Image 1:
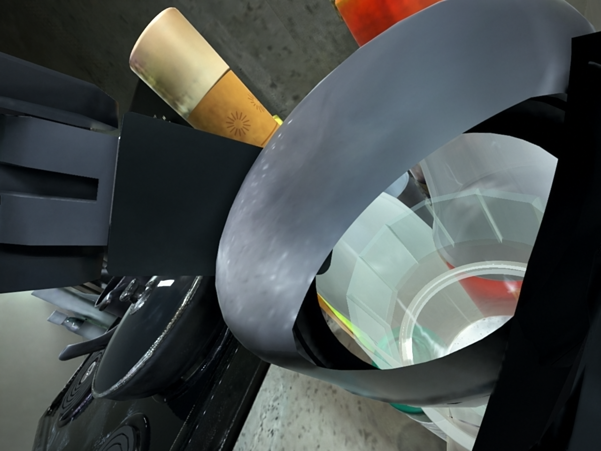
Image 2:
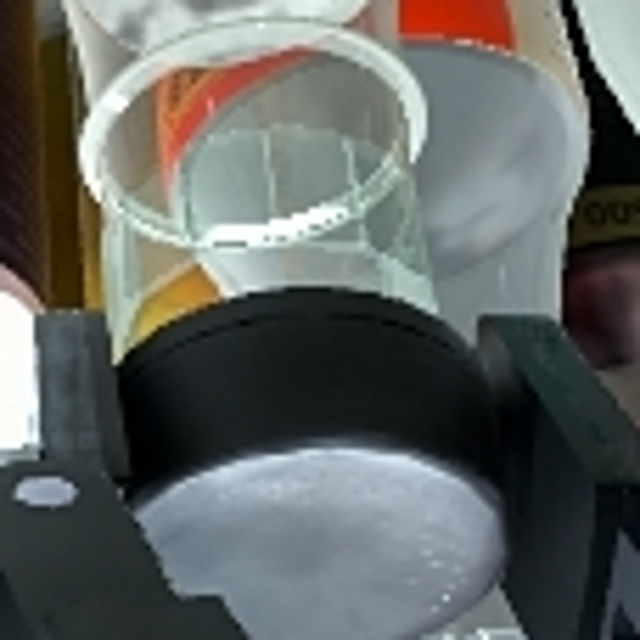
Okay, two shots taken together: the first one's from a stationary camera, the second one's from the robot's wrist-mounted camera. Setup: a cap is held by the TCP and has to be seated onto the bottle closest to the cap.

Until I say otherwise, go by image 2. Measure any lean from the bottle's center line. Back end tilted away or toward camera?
toward
